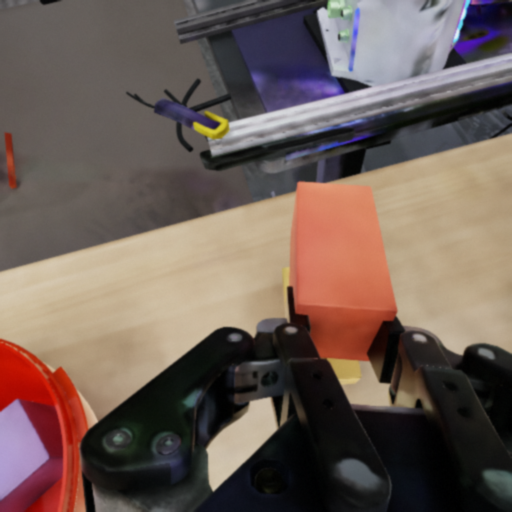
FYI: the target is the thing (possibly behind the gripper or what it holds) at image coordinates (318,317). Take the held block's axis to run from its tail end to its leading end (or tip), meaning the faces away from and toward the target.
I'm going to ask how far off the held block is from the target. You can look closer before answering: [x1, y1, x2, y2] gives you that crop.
[200, 150, 470, 420]
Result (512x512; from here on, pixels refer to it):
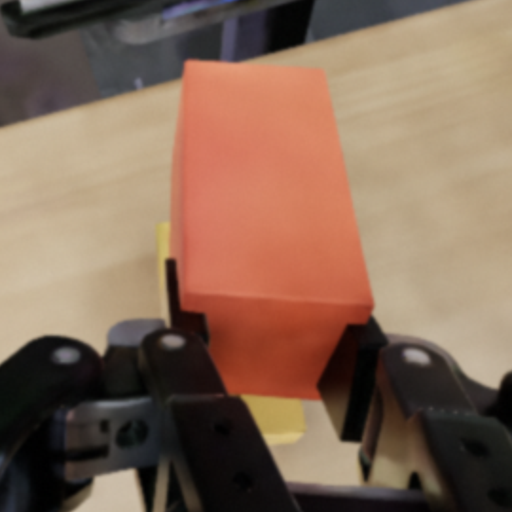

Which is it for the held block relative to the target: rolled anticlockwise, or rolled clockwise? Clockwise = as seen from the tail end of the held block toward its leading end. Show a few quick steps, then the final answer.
Across its leading end, its midline runs from [168, 259] to [309, 270]
Matched to the target, that would run from [169, 266] to [307, 262]
So it's rolled about 8° clockwise
Answer: Clockwise

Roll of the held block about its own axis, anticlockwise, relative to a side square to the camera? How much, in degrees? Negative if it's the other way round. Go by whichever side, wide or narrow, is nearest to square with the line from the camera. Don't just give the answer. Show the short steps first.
Across its leading end, its midline runs from [168, 259] to [309, 270]
Square to the camera, that would run from [170, 247] to [309, 282]
So it's rolled about 13° anticlockwise
Answer: 13

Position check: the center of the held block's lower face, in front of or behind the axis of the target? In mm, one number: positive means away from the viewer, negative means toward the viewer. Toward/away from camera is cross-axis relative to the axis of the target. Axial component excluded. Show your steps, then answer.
Leading end at [238, 264], target at [225, 318]
Gap along the axis ≈ 45.2 mm
Pushed straight on, it lands at [225, 319]
Its miss has a component of 1.3 px toward the viewer
Scale that way ≈ 3.0 px/mm
Offset = 1.3 / 3.0 = 0.4 mm
Answer: -0.4

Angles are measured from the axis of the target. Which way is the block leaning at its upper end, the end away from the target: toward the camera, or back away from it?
Back away from it

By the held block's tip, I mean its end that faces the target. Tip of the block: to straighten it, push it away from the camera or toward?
Away

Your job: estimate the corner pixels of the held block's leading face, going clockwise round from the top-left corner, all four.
[171, 160], [294, 169], [329, 404], [164, 390]

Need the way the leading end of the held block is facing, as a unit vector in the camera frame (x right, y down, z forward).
[-0.02, 0.70, 0.72]

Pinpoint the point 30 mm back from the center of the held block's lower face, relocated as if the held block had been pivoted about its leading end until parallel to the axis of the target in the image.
[251, 212]

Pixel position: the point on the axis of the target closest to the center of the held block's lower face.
[238, 262]
